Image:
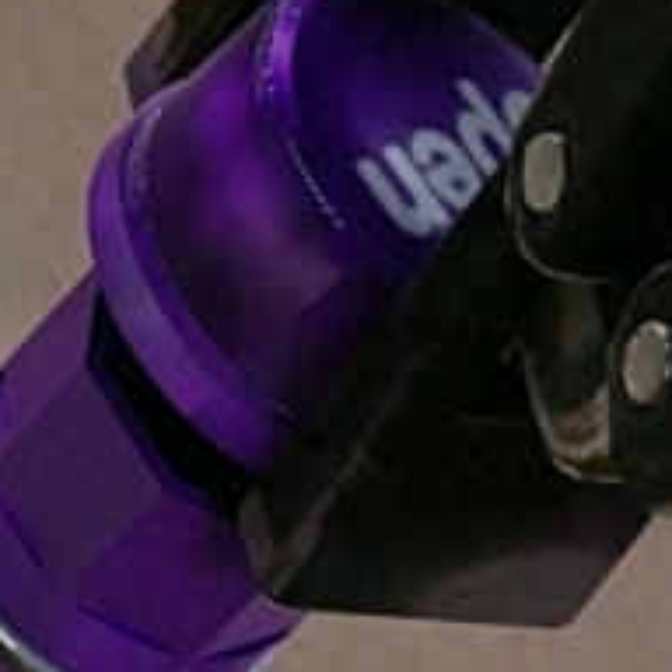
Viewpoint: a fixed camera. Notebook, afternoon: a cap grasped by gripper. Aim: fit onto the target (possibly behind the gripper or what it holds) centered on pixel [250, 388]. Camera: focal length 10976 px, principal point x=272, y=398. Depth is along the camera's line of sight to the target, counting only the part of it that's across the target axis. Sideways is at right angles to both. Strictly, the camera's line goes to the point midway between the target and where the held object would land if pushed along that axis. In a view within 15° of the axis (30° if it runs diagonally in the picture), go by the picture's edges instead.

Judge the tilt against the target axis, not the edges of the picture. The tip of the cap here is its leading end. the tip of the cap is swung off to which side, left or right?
left
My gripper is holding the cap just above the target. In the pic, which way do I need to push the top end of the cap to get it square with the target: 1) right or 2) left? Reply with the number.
2
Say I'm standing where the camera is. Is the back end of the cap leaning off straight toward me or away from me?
Away
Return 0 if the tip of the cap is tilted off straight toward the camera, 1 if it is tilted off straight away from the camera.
0
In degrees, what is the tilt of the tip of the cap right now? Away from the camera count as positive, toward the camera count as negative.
-4.5°
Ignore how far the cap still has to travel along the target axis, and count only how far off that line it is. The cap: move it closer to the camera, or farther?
Closer
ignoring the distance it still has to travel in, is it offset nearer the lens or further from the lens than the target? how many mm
further from the lens, 2.8 mm
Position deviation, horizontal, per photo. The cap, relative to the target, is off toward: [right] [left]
Left
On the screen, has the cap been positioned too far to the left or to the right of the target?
It has been positioned too far to the left.
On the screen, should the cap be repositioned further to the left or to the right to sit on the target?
It should be repositioned further to the right.
